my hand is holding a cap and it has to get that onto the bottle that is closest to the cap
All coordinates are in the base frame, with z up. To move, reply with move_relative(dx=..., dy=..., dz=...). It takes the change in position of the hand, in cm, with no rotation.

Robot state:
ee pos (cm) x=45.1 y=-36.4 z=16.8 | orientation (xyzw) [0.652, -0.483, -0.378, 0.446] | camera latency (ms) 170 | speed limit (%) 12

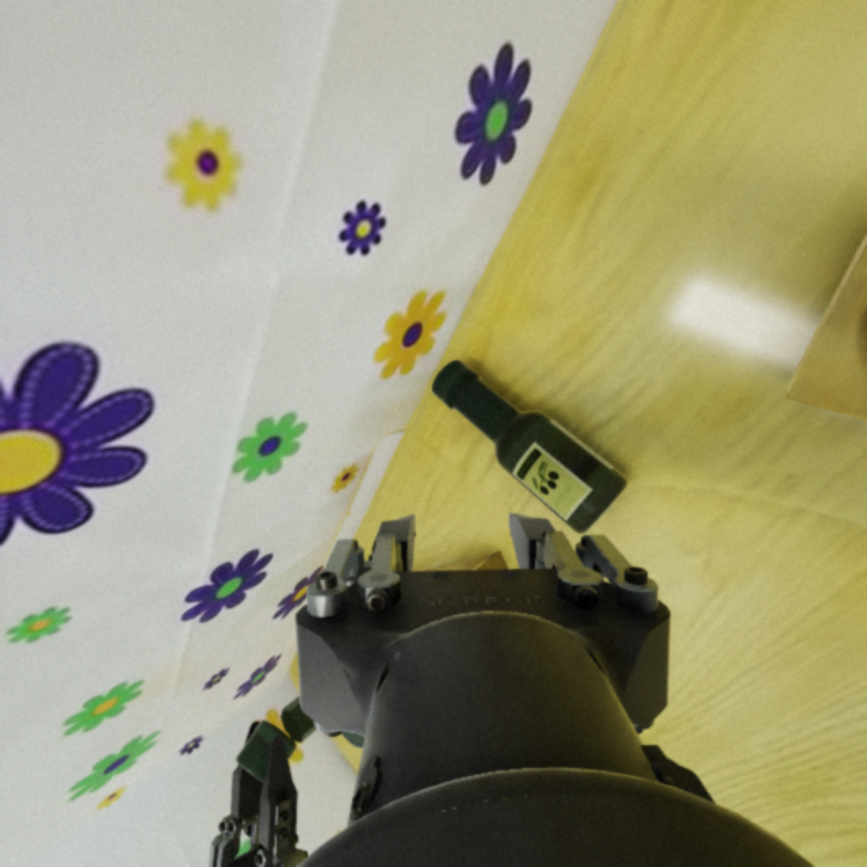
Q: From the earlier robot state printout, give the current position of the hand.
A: x=45.1 y=-36.4 z=16.8

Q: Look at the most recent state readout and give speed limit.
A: 12%

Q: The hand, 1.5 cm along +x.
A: move_relative(dx=1.5, dy=0.0, dz=0.0)
